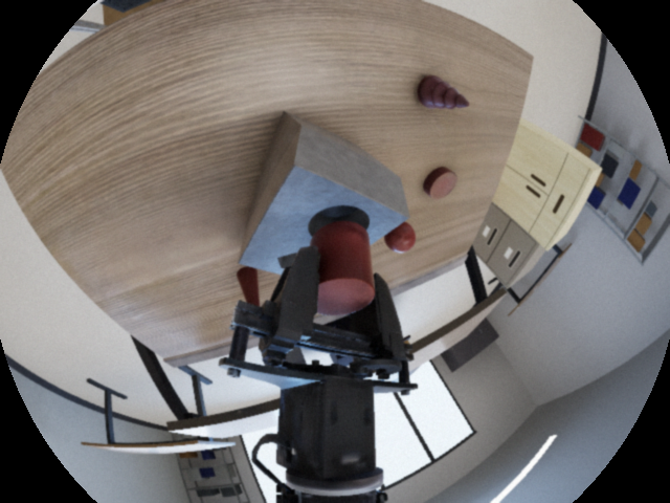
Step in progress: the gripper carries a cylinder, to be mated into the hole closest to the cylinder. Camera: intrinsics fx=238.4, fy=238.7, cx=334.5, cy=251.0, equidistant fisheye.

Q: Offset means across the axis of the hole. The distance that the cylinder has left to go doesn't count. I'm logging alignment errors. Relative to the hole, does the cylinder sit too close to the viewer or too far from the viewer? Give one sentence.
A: It sits too far from the viewer.

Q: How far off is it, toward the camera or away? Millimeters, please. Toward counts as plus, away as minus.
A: -7 mm

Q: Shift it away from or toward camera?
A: Toward

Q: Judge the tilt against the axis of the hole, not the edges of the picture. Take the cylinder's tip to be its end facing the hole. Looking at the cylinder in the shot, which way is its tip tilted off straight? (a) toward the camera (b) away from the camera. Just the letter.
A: b
